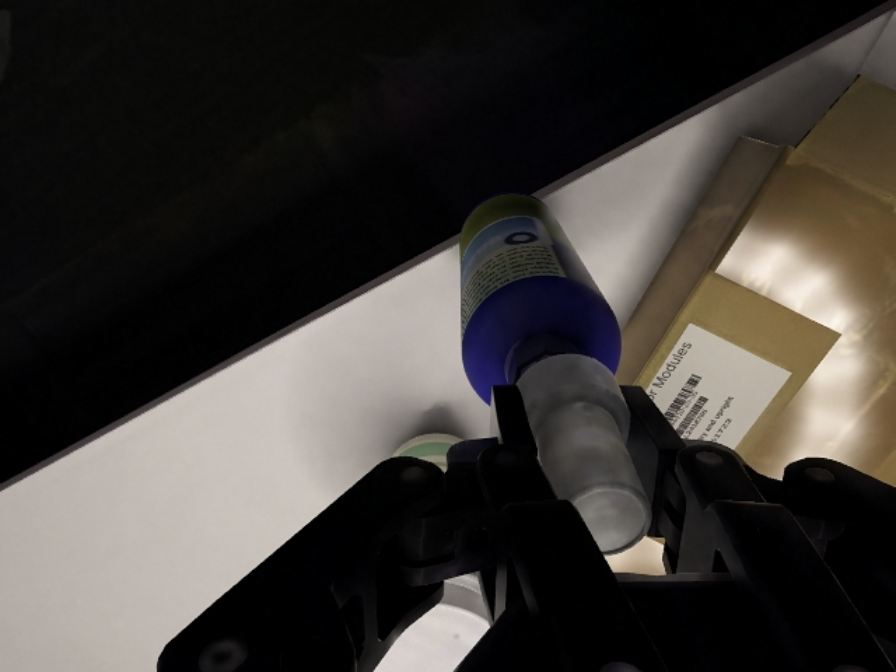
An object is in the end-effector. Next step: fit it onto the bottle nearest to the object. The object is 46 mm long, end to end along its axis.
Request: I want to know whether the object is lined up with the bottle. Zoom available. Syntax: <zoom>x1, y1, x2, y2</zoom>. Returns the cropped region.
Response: <zoom>410, 300, 710, 600</zoom>
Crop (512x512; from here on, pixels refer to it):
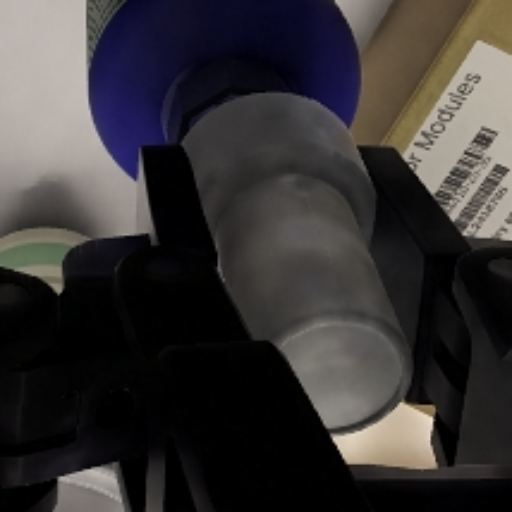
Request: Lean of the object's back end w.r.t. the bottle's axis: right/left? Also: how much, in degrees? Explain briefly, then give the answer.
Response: Leading end at (264, 173)
30 mm back along its center line: (305, 295)
If it were straight, that would be at (302, 289)
The difference has a component of 1.3 px right
At about 7.8 px/mm, that's 1.3 / 7.8 = 0.2 mm
Its back end leans asin(0.2 / 30) = 0° that way
Answer: 0 degrees
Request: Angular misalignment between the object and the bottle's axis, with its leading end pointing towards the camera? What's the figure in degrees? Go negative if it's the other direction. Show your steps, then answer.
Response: Leading end at (264, 173)
30 mm back along its center line: (305, 295)
If it were straight, that would be at (302, 289)
The difference has a component of 6.5 px away from the camera
At about 6.27 px/mm, that's 6.5 / 6.27 = 1.0 mm
Its back end leans asin(1.0 / 30) = 2° that way, so its leading end points towards the camera
Answer: 2
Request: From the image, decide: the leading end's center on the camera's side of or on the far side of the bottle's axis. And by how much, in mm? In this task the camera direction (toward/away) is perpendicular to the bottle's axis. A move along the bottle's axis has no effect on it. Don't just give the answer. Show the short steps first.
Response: Leading end at (264, 173), bottle at (241, 148)
Gap along the axis ≈ 12.7 mm
Pushed straight on, it lands at (251, 134)
Its miss has a component of 10.4 px towards the camera
Scale that way ≈ 5.25 px/mm
Offset = 10.4 / 5.25 = 2.0 mm
Answer: Camera's side, 2.0 mm
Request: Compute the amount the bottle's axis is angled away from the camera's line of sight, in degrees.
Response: 30 degrees
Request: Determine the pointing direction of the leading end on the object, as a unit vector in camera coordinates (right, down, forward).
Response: [-0.01, -0.44, 0.90]
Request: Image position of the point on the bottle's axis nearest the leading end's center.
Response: (253, 187)
